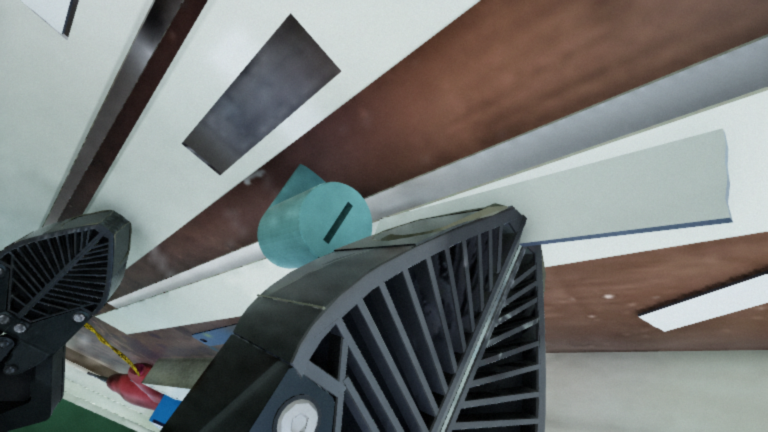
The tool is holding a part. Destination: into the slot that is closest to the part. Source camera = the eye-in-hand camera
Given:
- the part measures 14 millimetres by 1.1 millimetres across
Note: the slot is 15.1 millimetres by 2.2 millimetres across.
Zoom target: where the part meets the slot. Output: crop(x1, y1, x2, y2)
crop(280, 190, 440, 350)
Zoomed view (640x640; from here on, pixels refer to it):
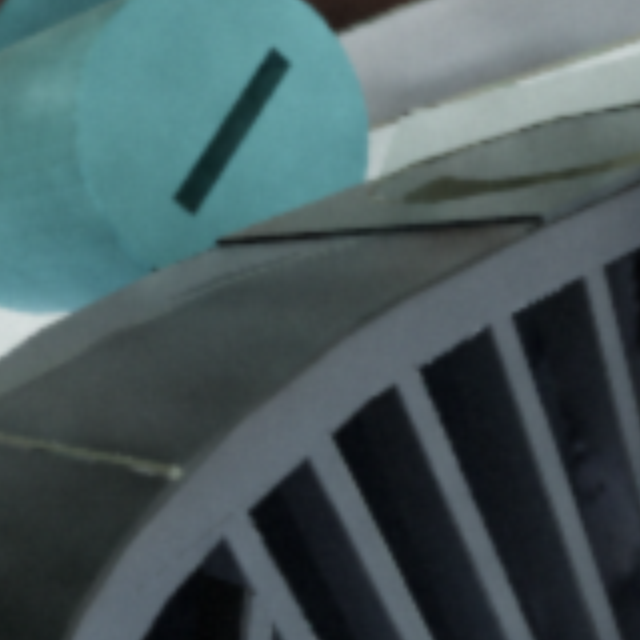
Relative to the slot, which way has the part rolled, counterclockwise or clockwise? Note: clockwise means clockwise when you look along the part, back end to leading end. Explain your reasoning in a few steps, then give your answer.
Across its leading end, its midline runs from [336, 295] to [405, 121]
Matched to the slot, that would run from [326, 288] to [415, 128]
So it's rolled about 8° counterclockwise
Answer: counterclockwise
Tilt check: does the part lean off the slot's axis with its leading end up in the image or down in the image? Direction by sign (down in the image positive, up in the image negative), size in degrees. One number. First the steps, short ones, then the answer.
Leading end at [372, 205]
10 mm back along its center line: [463, 188]
If it were straight, that would be at [460, 191]
The difference has a component of 2.7 px up in the image
At about 15.55 px/mm, that's 2.7 / 15.55 = 0.2 mm
Its back end leans asin(0.2 / 10) = 1° that way, so its leading end points down in the image
Answer: +1
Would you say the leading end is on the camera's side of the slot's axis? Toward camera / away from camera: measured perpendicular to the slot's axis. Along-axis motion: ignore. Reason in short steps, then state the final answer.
Leading end at [372, 205], slot at [234, 129]
Gap along the axis ≈ 13.7 mm
Pushed straight in, it lands at [271, 222]
Its miss has a component of 17.2 px away from the camera
Scale that way ≈ 11.31 px/mm
Offset = 17.2 / 11.31 = 1.5 mm
Answer: no
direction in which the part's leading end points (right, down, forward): [-0.61, 0.17, 0.78]
